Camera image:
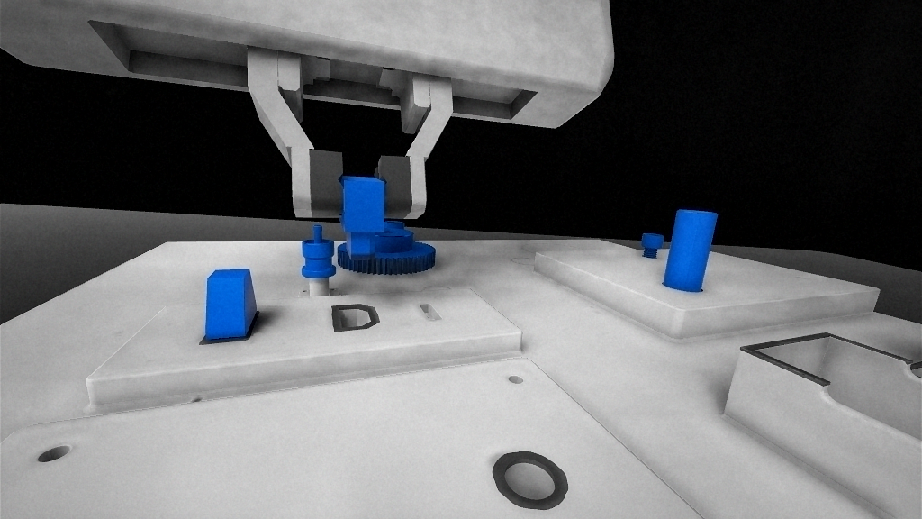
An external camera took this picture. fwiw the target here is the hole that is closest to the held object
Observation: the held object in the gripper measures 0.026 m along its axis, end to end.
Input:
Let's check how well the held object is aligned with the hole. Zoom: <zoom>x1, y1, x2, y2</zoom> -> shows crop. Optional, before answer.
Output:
<zoom>240, 120, 460, 340</zoom>
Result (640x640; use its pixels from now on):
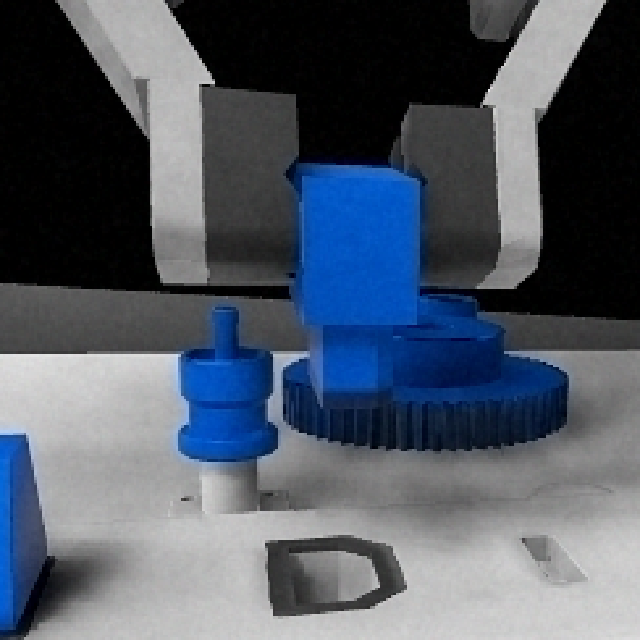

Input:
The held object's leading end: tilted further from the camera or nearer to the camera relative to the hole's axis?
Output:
Further

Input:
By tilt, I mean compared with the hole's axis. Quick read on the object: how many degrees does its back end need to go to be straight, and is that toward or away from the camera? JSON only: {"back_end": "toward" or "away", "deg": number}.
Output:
{"back_end": "away", "deg": 2.4}

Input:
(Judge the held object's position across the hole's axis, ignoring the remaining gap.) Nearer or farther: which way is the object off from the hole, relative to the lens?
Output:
Farther

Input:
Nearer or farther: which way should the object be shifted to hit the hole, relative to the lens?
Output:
Nearer

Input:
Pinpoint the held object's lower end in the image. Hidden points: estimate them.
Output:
[349, 390]

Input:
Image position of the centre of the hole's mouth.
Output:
[334, 571]

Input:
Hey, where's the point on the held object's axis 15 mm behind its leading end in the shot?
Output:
[349, 266]

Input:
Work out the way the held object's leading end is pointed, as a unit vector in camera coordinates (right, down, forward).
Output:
[-0.07, 0.96, 0.27]

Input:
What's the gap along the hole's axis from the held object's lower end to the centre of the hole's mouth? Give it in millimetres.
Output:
22 mm

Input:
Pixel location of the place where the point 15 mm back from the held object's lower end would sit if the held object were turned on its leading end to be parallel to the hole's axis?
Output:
[349, 266]

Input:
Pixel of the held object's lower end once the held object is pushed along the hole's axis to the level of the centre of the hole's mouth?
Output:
[350, 557]
